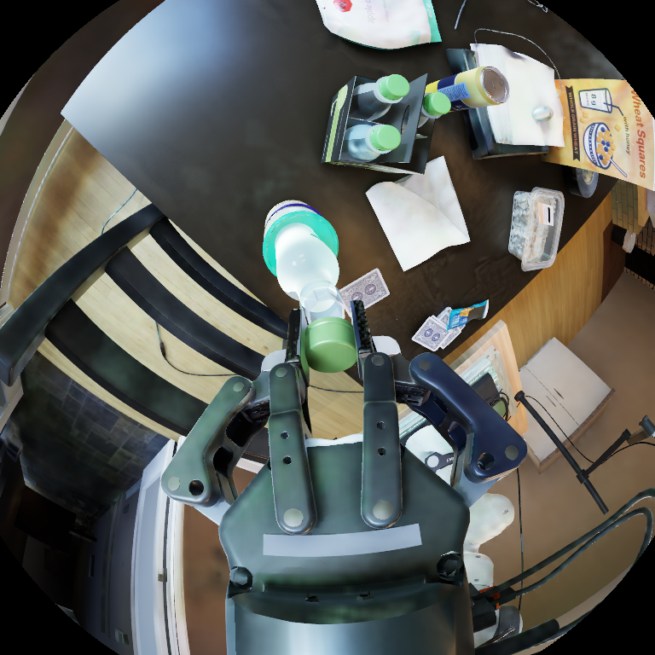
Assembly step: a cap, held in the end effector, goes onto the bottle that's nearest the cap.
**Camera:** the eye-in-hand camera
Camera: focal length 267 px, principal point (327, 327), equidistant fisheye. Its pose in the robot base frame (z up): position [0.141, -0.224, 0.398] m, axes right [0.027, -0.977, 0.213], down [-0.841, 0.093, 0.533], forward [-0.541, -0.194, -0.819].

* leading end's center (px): (329, 334)
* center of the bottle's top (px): (326, 314)
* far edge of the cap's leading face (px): (337, 349)
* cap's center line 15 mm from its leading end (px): (331, 357)
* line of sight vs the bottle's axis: 32°
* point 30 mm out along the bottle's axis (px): (340, 346)
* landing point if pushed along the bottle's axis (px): (325, 323)
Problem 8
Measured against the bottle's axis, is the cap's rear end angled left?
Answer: yes
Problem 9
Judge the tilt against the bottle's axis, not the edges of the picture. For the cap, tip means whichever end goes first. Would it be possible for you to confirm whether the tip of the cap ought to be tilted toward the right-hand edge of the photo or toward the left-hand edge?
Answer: It ought to be tilted toward the left-hand edge.
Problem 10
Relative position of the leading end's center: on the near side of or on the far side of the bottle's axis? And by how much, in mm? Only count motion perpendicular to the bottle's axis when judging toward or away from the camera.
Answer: far side, 5.4 mm
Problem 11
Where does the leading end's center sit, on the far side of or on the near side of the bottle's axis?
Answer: far side
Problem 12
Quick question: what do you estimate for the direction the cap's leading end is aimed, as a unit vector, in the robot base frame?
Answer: [0.25, -0.16, -0.96]
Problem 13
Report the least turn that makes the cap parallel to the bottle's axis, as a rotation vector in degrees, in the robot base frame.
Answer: [9, 14, 0]
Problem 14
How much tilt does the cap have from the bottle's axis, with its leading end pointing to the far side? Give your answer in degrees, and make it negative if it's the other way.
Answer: -10
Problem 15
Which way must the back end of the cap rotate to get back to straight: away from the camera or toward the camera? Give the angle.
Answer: Toward the camera, 10°
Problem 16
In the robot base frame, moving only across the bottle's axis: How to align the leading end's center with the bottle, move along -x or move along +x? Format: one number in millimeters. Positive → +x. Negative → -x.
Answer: 5.9
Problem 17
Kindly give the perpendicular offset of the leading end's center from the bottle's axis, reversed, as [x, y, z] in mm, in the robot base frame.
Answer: [5.9, -0.3, 0.0]
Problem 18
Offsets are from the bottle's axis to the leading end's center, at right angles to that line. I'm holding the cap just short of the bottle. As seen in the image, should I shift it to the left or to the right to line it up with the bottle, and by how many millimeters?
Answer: To the right, 2.4 mm
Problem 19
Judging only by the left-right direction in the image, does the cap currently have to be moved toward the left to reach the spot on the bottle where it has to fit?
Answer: No
